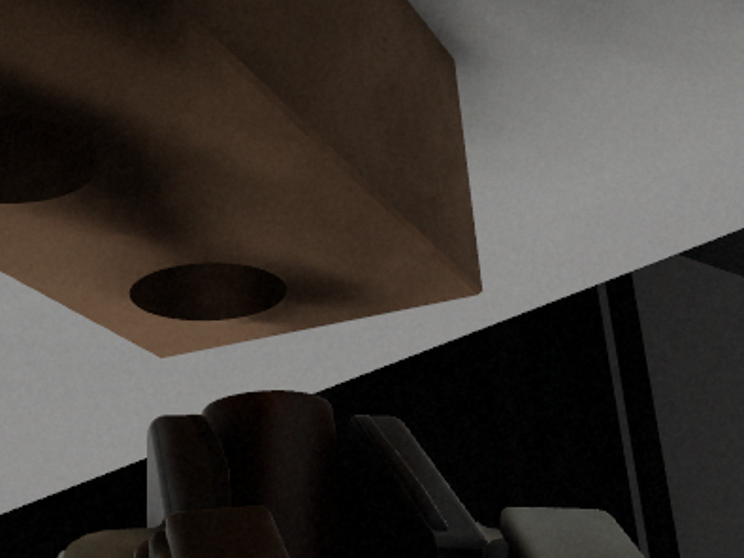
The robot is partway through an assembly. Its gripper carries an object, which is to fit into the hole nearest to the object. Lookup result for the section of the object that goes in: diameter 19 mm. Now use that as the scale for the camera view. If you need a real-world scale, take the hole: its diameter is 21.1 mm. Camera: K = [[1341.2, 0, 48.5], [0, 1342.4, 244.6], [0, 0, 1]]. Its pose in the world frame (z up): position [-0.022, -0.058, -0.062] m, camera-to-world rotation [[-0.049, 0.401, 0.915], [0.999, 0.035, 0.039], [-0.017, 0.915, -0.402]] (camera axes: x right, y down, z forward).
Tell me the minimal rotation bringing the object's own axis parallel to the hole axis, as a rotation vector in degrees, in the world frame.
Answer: [1, 0, 0]
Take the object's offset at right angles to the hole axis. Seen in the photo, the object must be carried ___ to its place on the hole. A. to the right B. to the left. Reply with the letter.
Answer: B
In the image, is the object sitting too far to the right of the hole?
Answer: Yes
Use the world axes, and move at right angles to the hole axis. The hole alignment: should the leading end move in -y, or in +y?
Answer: -y
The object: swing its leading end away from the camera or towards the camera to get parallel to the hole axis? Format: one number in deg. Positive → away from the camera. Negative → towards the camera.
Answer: 0
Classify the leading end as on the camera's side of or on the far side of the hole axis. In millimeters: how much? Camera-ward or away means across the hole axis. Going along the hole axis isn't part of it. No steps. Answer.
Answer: 2.0 mm to the far side
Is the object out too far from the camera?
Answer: Yes
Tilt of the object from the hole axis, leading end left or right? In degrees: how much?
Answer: 1° left
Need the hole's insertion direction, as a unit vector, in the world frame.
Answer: [0.00, 0.00, -1.00]
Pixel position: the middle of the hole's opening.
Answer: [207, 293]
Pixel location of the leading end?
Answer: [266, 409]
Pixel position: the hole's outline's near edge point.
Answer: [204, 262]
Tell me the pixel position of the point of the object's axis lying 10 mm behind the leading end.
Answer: [271, 485]
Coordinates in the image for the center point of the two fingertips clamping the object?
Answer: [274, 487]
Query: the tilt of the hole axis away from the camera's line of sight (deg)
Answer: 68
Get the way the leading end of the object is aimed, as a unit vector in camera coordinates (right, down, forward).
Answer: [-0.01, -0.91, 0.41]
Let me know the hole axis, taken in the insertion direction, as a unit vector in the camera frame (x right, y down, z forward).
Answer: [0.02, -0.92, 0.40]
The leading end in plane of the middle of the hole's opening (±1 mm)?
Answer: No
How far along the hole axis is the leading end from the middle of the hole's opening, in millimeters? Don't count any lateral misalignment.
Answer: 15.8 mm
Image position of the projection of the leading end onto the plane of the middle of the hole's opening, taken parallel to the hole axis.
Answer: [260, 296]
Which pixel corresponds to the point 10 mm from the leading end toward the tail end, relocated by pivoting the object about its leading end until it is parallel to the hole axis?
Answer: [269, 485]
